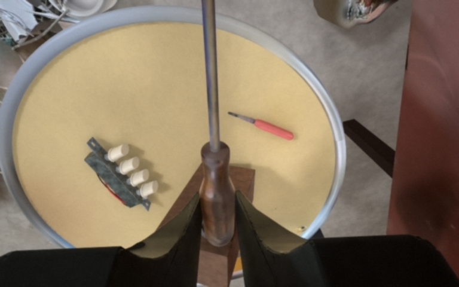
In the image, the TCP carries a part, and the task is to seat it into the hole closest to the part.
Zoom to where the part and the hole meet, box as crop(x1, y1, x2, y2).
crop(150, 100, 310, 260)
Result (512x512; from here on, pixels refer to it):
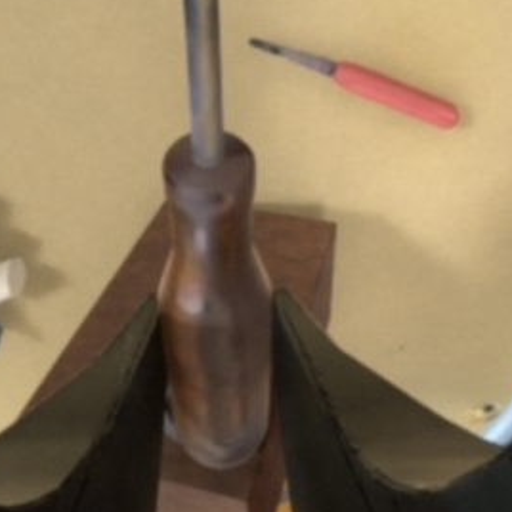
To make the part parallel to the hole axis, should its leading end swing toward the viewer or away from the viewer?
Toward
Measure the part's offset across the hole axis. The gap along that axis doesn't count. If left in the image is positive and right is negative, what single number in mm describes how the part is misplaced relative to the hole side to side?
-2.4 mm
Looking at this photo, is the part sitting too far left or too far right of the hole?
It's sitting too far right.
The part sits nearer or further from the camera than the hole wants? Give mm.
Nearer, 12.6 mm.
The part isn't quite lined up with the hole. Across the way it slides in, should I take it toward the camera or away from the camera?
away
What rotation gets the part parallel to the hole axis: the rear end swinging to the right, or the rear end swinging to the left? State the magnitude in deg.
Right, 1°
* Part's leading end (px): (221, 432)
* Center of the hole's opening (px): (210, 402)
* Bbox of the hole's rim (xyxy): [166, 369, 254, 439]
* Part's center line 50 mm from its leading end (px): (215, 296)
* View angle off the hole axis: 41°
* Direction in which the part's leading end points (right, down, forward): [-0.01, 0.75, 0.66]
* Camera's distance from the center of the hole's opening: 19.4 cm
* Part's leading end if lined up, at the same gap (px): (209, 388)
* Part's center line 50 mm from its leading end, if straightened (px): (216, 257)
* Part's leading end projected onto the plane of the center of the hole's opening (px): (222, 446)
